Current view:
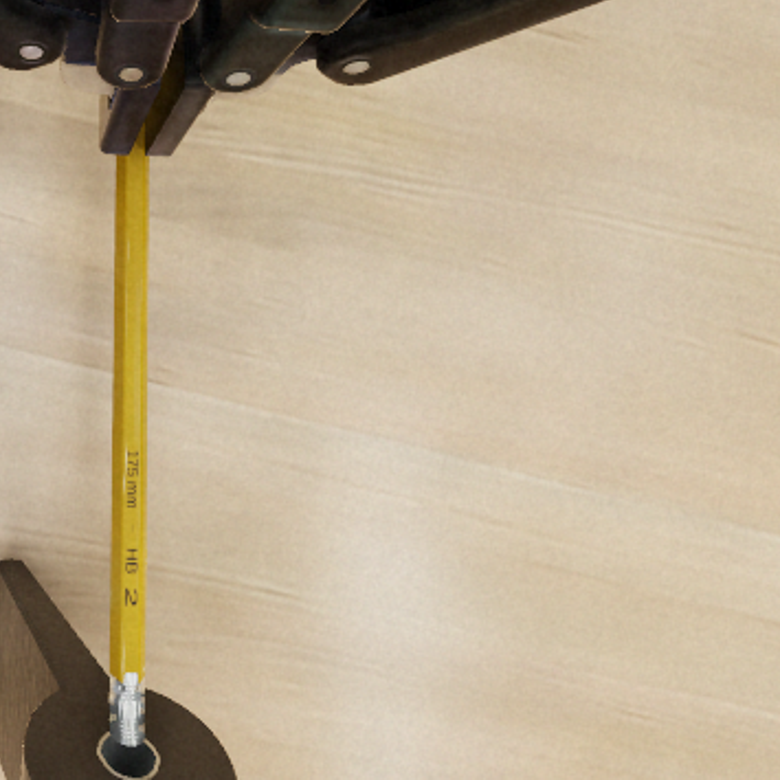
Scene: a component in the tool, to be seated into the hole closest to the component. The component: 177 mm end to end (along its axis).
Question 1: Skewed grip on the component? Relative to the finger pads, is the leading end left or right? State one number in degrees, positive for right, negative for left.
1
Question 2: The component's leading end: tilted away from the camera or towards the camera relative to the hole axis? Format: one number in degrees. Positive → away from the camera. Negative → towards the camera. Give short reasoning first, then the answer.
If it were straight, the component would be seen about 54° from end-on
It's seen about 58° from end-on
Its back end leans 58 - 54 = 4° away from the camera, so its leading end points towards the camera
=> -4
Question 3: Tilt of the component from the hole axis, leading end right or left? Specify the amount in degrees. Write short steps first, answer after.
Leading end at (127, 733)
50 mm back along its center line: (129, 490)
If it were straight, that would be at (140, 498)
The difference has a component of 12.3 px left
At about 4.64 px/mm, that's 12.3 / 4.64 = 2.7 mm
Its back end leans asin(2.7 / 50) = 3° that way, so its leading end points right
=> right, 3°
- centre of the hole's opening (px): (128, 754)
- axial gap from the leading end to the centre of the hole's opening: 4.7 mm
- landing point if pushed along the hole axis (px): (125, 756)
